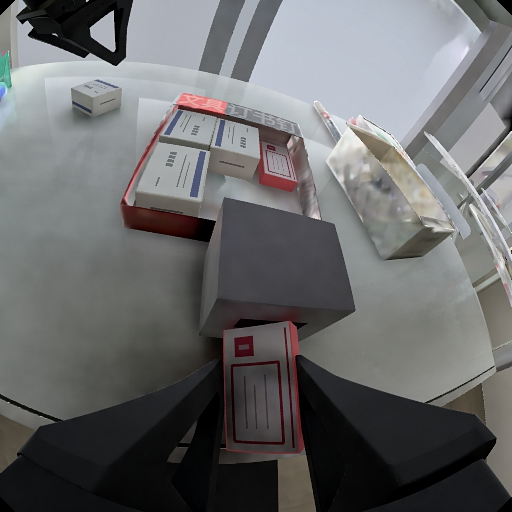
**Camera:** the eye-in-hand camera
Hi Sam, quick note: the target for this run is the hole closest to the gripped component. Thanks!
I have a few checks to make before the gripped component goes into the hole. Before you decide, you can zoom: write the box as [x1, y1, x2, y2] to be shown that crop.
[190, 280, 380, 470]
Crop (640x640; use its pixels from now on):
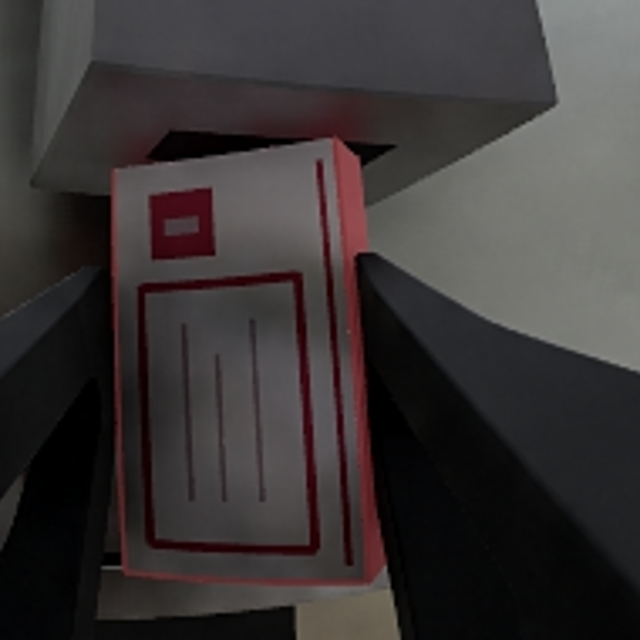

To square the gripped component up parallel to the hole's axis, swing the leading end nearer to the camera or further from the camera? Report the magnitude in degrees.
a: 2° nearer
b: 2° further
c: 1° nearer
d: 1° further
b

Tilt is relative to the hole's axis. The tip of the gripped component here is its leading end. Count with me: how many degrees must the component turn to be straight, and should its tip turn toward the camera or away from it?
2 degrees, away from the camera.

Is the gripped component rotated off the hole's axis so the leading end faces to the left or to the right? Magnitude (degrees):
Left, 1°

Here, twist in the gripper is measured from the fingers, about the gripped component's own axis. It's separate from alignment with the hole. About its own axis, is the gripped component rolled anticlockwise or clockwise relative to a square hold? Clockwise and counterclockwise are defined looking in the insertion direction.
Anticlockwise

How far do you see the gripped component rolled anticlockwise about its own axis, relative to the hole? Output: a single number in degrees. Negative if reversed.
41

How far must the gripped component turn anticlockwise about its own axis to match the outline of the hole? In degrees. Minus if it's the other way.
-41

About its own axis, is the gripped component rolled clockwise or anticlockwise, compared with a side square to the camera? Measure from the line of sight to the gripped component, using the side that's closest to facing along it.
Anticlockwise
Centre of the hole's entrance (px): x=271, y=153
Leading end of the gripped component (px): x=235, y=164
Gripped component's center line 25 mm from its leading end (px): x=246, y=357
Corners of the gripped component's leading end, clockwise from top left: x=111, y=168, x=336, y=136, x=359, y=156, x=152, y=186
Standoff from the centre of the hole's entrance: 1.5 mm
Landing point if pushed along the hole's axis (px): x=235, y=153
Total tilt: 3°
